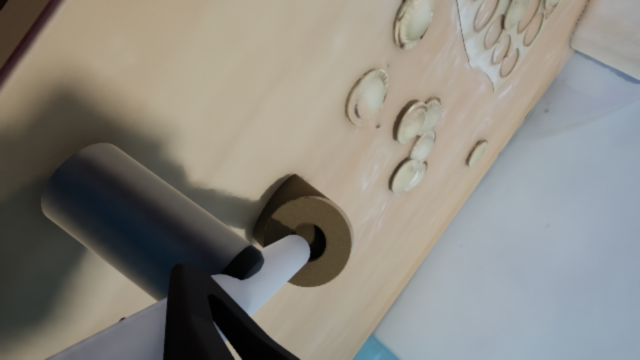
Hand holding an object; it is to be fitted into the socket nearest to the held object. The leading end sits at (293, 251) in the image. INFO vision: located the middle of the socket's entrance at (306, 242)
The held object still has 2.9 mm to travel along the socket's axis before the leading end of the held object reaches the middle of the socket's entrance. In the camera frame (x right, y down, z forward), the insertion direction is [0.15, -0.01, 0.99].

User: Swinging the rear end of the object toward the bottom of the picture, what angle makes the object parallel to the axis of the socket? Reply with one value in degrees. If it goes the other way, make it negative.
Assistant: 1
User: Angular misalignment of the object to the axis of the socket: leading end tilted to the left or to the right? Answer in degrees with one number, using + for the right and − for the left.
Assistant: 0
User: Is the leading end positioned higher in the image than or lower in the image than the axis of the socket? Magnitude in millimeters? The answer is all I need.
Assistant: 6 mm lower
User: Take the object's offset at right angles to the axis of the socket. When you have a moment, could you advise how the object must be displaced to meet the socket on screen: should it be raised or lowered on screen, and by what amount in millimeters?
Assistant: Raised, 6 mm
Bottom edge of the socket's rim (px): (306, 262)
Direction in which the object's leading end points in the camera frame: [0.15, 0.01, 0.99]
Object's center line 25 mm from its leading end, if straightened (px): (285, 257)
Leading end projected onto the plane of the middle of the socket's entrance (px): (294, 250)
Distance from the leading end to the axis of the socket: 11 mm
